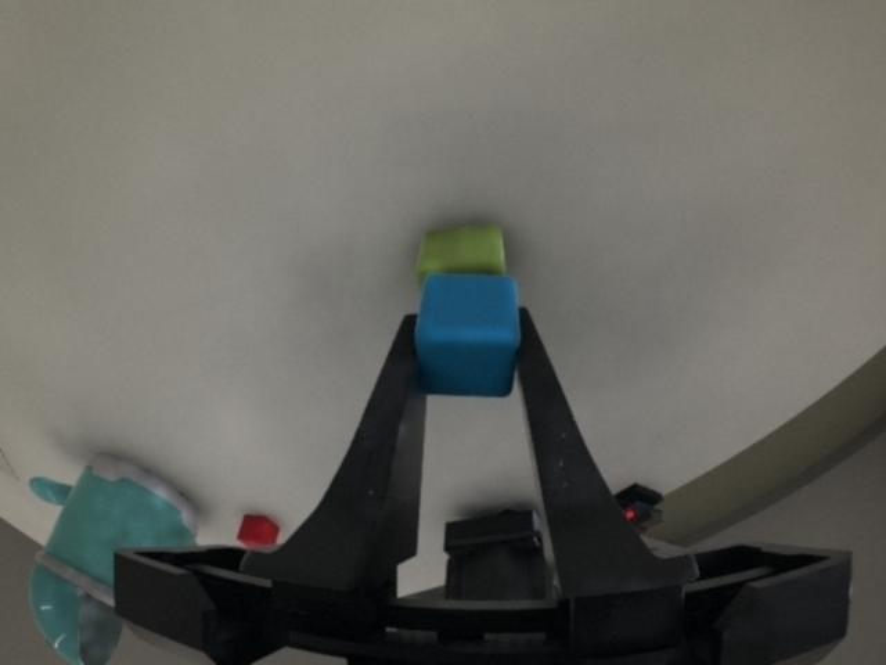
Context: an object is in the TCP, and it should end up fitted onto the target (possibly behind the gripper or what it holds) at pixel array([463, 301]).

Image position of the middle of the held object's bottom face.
[469, 304]
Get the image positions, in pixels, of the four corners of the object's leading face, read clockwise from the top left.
[425, 270], [514, 273], [508, 335], [429, 333]
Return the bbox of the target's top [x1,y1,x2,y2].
[415, 263, 507, 334]
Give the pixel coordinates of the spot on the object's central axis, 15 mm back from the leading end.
[468, 340]
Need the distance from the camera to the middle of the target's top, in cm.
13.5 cm
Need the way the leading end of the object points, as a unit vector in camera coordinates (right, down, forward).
[0.07, -0.70, 0.71]
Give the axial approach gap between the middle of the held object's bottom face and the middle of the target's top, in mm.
1
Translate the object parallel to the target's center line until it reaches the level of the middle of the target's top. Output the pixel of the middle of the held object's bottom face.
[469, 302]
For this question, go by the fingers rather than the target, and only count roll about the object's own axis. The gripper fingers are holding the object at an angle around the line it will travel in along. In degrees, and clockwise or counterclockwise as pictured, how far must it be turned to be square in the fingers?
7.4 degrees, counterclockwise
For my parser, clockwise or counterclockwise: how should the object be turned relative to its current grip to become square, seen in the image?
counterclockwise
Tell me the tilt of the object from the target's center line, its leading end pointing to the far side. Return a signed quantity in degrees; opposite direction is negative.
-3.6
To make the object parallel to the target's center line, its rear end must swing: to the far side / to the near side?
near side
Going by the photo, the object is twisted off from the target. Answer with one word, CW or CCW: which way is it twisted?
CW
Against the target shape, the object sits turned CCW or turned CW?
CW
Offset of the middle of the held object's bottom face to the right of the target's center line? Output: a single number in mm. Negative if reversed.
2
